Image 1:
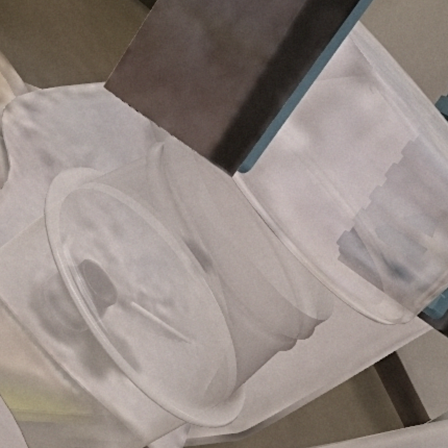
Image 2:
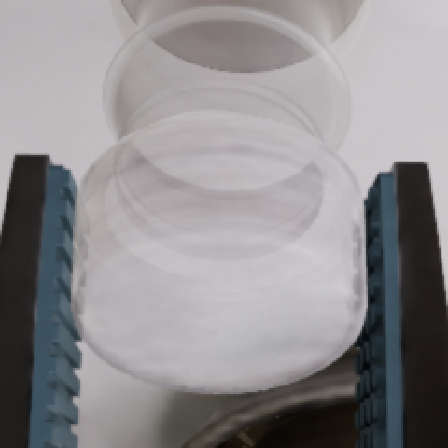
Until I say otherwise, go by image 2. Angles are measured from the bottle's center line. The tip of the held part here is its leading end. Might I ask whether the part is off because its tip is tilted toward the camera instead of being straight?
Yes
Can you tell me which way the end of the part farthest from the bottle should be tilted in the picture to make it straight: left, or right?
Left
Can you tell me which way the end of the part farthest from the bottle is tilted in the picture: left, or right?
Right
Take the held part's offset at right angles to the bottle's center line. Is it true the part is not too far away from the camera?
Yes
